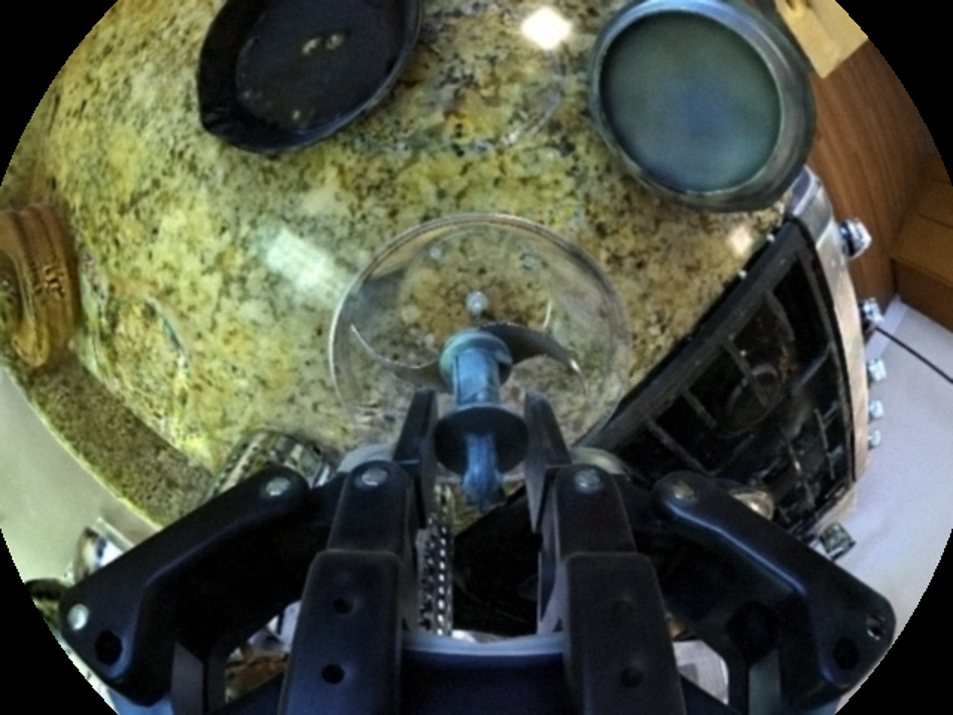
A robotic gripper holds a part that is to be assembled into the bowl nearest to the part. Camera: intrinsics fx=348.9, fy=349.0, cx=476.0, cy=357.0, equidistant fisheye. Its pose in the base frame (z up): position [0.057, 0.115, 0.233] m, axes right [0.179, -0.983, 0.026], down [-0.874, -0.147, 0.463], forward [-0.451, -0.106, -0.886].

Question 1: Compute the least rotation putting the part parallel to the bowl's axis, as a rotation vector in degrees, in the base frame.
[1, 1, 0]
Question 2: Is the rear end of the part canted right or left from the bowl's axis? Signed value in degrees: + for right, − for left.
-1
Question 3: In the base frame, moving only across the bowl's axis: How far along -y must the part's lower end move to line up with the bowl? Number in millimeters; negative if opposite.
4.5
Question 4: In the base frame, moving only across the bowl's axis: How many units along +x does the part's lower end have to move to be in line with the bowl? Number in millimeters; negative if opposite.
-10.1
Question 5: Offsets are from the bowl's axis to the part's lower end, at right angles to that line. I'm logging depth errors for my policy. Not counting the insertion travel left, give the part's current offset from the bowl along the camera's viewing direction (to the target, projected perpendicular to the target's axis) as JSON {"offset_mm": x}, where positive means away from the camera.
{"offset_mm": -10.9}
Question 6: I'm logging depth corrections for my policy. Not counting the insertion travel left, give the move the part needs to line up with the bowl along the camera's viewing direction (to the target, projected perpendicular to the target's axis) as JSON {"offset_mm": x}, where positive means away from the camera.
{"offset_mm": 10.9}
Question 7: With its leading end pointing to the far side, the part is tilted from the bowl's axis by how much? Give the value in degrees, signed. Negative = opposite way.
0
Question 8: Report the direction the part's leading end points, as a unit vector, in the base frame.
[0.01, -0.02, -1.00]
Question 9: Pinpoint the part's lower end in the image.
(475, 354)
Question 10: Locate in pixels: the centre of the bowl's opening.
(481, 376)
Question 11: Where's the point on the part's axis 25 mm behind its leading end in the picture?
(475, 387)
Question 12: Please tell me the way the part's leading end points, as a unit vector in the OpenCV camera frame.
[0.00, -0.47, 0.88]
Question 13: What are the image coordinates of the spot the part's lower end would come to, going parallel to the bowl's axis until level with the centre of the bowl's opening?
(475, 354)
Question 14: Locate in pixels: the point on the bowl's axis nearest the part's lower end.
(481, 377)
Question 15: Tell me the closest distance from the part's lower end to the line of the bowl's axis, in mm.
11.1
